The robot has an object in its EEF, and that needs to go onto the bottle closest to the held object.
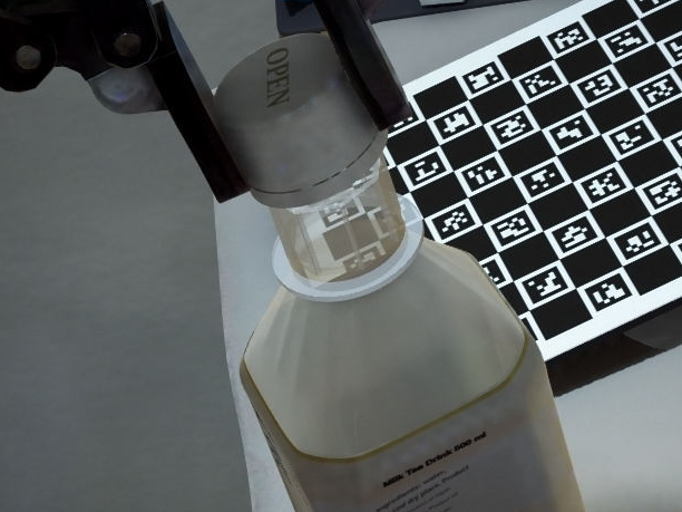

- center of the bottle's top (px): [322, 172]
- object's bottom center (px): [318, 157]
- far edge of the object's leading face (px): [306, 119]
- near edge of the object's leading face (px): [330, 197]
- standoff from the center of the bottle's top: 3.7 mm
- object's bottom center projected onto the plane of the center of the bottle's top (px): [322, 171]
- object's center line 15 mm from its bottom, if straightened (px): [298, 101]
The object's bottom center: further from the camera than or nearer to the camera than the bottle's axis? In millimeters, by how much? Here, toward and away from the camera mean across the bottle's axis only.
0.3 mm further
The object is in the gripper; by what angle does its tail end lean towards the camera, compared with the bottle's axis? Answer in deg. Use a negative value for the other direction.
-6
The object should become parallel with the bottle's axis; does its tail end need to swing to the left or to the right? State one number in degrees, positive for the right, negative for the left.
7
